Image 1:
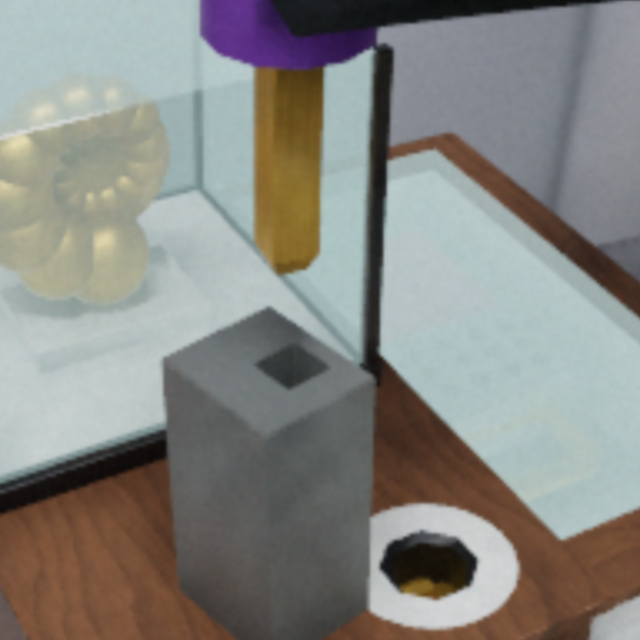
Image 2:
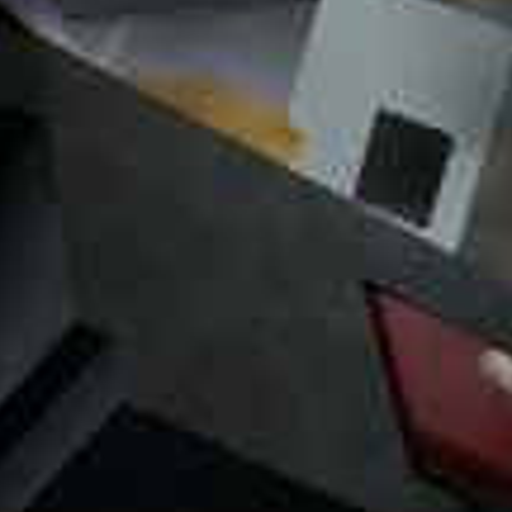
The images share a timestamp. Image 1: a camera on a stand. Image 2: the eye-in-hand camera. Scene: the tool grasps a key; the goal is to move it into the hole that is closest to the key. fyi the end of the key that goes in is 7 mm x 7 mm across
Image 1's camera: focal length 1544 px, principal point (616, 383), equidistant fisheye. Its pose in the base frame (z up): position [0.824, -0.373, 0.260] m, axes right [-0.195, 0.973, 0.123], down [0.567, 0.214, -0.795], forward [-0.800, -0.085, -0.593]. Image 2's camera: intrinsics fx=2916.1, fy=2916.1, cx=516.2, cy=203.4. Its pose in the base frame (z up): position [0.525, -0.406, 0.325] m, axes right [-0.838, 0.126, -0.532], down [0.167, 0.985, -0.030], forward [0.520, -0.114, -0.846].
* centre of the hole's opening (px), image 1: (291, 365)
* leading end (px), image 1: (286, 265)
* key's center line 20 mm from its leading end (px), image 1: (288, 136)
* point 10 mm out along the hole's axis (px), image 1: (291, 308)
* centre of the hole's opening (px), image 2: (402, 168)
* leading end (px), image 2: (276, 150)
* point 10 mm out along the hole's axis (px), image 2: (331, 163)
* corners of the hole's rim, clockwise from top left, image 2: (378, 106), (455, 136), (427, 231), (350, 199)
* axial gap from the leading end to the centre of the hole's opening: 17.0 mm
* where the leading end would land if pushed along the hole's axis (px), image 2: (400, 160)
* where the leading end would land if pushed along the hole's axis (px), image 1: (286, 365)
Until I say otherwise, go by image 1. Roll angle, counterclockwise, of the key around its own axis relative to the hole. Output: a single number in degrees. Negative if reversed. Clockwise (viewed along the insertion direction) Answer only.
-17
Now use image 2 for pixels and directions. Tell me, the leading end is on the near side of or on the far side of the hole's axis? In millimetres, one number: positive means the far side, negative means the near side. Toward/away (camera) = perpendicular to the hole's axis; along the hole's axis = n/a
0.3
